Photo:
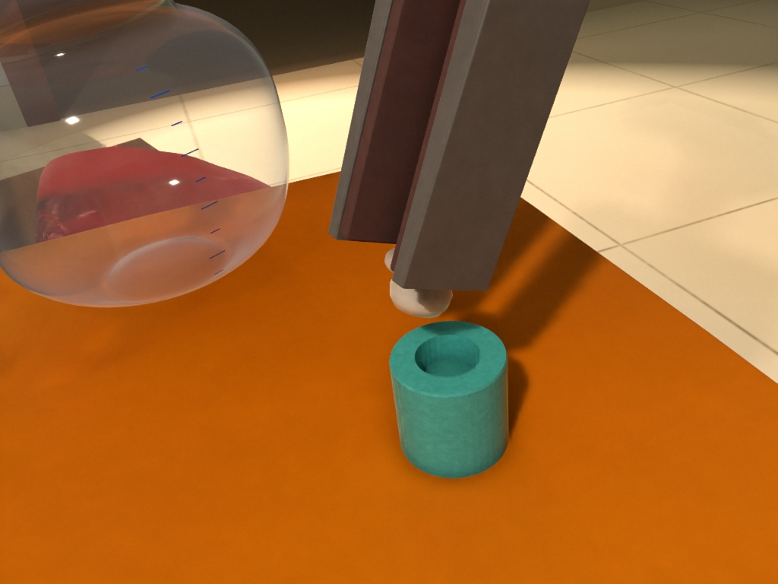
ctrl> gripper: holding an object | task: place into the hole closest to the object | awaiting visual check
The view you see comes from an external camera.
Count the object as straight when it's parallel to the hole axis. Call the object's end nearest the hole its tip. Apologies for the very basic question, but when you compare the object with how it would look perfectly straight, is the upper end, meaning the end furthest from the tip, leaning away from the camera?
Yes
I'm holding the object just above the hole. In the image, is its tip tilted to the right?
No
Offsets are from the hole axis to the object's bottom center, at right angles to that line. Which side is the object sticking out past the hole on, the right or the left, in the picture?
left
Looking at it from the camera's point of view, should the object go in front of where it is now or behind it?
front
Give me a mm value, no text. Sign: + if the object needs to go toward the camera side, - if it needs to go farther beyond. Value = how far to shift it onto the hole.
3
